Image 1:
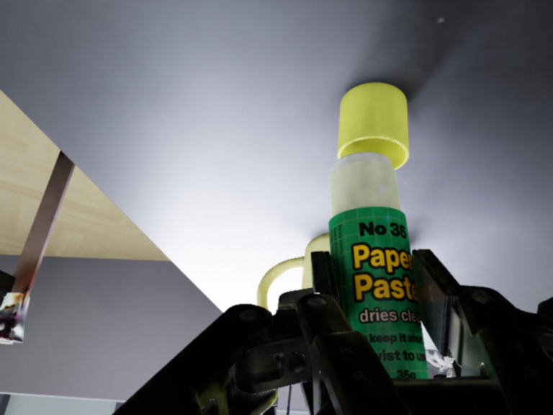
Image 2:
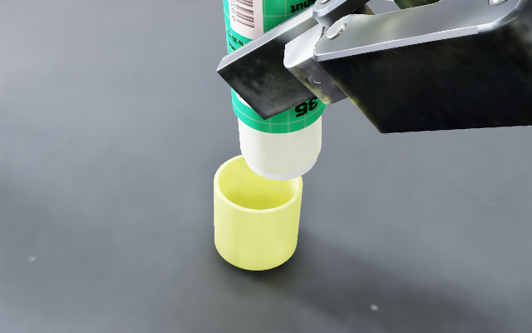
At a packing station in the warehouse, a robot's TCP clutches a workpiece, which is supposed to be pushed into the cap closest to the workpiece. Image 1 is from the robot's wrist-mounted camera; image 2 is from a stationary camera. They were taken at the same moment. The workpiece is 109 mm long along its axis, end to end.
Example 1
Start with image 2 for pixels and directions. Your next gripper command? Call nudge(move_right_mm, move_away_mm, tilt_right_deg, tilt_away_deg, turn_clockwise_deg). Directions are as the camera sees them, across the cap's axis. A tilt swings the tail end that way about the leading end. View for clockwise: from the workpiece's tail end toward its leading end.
nudge(-7.2, -4.3, 4, 6, 0)
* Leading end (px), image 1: (360, 166)
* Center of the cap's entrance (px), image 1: (372, 156)
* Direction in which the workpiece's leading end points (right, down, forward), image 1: [-0.02, -0.92, 0.40]
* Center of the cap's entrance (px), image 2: (258, 181)
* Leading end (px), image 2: (281, 154)
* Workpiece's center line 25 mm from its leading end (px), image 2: (279, 99)
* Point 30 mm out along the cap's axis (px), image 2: (261, 111)
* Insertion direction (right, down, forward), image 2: [-0.04, 0.75, 0.66]
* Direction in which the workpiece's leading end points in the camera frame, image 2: [0.04, 0.68, 0.73]
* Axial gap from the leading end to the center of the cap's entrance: 9 mm
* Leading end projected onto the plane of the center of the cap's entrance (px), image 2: (279, 174)
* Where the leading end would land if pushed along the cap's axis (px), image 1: (361, 148)
